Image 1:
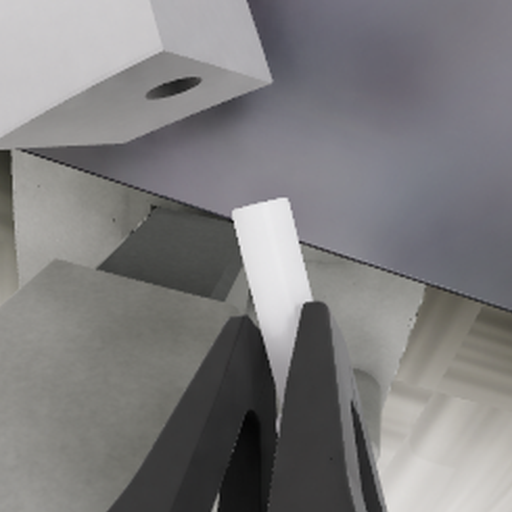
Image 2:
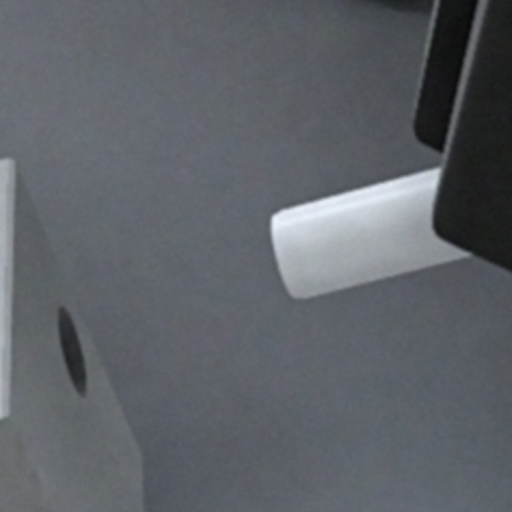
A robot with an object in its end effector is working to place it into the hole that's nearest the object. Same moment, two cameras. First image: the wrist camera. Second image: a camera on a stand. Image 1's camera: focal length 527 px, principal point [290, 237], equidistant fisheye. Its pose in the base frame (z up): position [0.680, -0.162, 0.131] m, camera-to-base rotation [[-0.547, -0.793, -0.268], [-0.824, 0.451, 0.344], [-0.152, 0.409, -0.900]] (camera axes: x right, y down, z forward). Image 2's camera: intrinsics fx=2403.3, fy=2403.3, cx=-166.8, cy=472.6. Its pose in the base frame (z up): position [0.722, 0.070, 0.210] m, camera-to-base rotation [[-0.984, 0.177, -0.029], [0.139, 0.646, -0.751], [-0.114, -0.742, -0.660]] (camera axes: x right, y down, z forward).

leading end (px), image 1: [259, 203]
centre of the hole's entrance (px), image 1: [173, 88]
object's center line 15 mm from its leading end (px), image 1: [280, 292]
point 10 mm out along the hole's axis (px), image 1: [189, 143]
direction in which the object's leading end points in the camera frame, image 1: [-0.23, -0.97, -0.06]
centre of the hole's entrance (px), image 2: [72, 351]
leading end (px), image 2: [284, 256]
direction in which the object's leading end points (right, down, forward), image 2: [-0.90, 0.22, 0.38]
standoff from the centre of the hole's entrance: 23 mm
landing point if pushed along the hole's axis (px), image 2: [75, 310]
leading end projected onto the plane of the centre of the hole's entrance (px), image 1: [218, 71]

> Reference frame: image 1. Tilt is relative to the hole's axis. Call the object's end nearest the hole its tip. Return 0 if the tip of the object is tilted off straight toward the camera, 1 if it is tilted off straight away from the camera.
1

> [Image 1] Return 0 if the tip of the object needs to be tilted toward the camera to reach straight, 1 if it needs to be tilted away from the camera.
0

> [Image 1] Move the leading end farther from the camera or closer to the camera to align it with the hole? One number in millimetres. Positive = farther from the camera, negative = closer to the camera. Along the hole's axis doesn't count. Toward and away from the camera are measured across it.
2

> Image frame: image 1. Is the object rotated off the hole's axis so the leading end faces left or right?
right

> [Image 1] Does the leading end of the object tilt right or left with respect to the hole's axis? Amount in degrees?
4° right

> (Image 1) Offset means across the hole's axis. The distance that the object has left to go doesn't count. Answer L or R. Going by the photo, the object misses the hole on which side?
R

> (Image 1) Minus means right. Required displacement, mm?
8 mm
